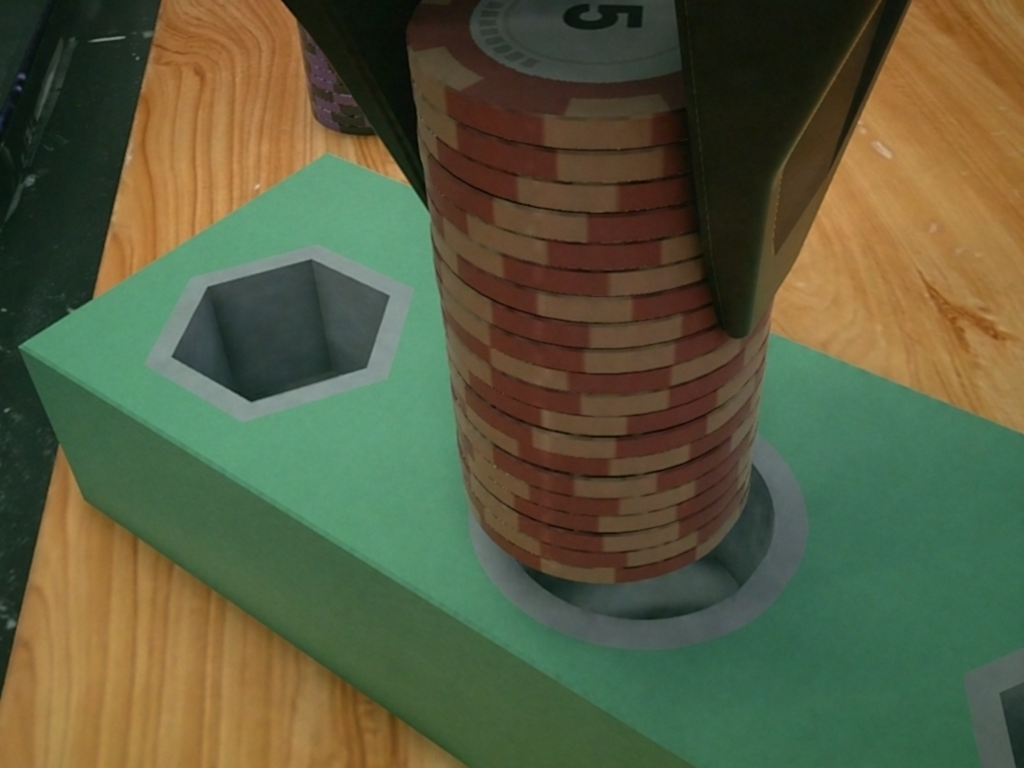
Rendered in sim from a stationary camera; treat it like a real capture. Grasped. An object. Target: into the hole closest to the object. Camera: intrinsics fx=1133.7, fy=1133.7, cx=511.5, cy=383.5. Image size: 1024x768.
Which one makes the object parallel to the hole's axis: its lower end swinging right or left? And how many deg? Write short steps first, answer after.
Lower end at [605, 469]
50 mm back along its center line: [604, 157]
If it were straight, that would be at [615, 154]
The difference has a component of 11.1 px left
At about 9.21 px/mm, that's 11.1 / 9.21 = 1.2 mm
Its tail end leans asin(1.2 / 50) = 1° that way, so its lower end points right
Answer: left, 1 deg
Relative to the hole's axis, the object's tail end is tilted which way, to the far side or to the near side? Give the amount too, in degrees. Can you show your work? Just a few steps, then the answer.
If it were straight, the object would be seen about 43° from end-on
It's seen about 42° from end-on
Its tail end leans 43 - 42 = 1° to the near side, so its lower end points to the far side
Answer: near side, 1 deg
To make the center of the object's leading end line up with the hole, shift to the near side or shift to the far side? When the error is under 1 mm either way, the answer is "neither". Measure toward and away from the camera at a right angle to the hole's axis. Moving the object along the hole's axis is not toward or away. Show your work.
Lower end at [605, 469], hole at [636, 506]
Gap along the axis ≈ 11.9 mm
Pushed straight in, it lands at [603, 525]
Its miss has a component of 20.6 px to the near side
Scale that way ≈ 5.17 px/mm
Offset = 20.6 / 5.17 = 4.0 mm
Answer: far side
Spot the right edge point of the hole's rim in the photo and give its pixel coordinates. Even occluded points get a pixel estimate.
[775, 514]
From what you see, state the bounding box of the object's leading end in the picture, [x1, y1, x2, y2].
[463, 373, 748, 584]
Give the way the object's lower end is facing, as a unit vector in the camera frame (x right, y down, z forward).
[0.06, 0.73, 0.68]
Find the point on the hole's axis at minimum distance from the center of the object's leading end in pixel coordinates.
[639, 450]
